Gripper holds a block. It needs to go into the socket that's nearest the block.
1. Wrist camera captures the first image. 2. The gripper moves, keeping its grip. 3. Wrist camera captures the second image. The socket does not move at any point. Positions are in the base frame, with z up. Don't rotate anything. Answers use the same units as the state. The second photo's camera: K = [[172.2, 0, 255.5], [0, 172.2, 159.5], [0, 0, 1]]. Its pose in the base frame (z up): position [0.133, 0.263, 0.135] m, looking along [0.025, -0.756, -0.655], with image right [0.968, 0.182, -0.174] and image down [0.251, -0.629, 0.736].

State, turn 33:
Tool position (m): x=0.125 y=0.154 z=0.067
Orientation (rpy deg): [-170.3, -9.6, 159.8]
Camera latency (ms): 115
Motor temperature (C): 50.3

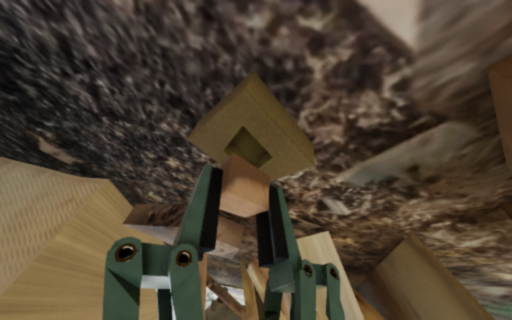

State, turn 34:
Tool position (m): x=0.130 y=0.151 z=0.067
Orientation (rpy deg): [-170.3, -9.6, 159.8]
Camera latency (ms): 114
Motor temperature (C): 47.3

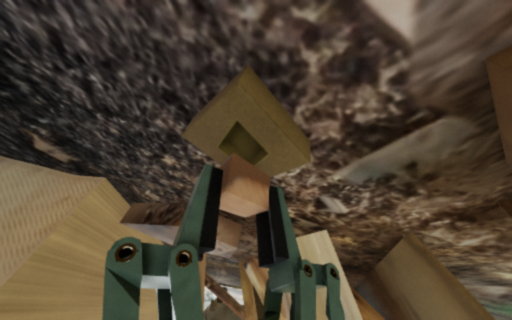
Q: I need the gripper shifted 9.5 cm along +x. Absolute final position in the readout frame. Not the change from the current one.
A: x=0.225 y=0.151 z=0.067

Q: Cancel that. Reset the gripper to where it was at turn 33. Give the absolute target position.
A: x=0.125 y=0.154 z=0.067
